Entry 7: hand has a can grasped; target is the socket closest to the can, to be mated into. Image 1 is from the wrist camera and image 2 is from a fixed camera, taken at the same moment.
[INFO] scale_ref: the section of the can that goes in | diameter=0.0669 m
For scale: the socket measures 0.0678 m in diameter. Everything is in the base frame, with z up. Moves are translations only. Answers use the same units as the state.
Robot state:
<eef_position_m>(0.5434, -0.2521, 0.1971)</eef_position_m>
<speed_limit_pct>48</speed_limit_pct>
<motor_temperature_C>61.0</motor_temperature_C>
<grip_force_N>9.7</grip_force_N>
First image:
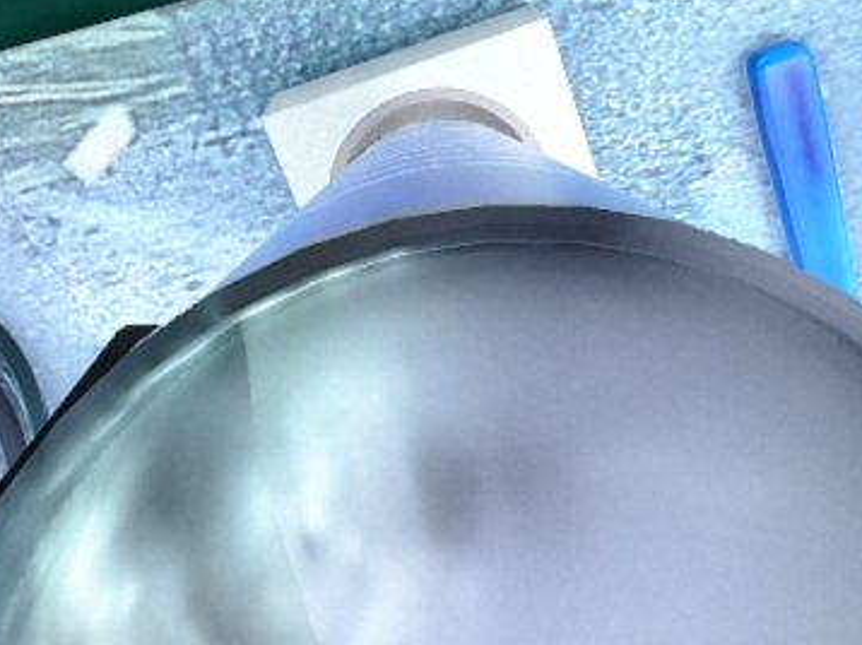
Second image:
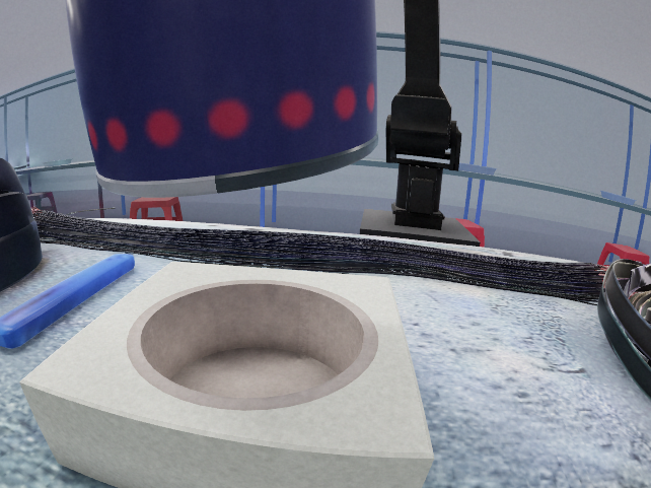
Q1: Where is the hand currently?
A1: (0.5434, -0.2521, 0.1971)
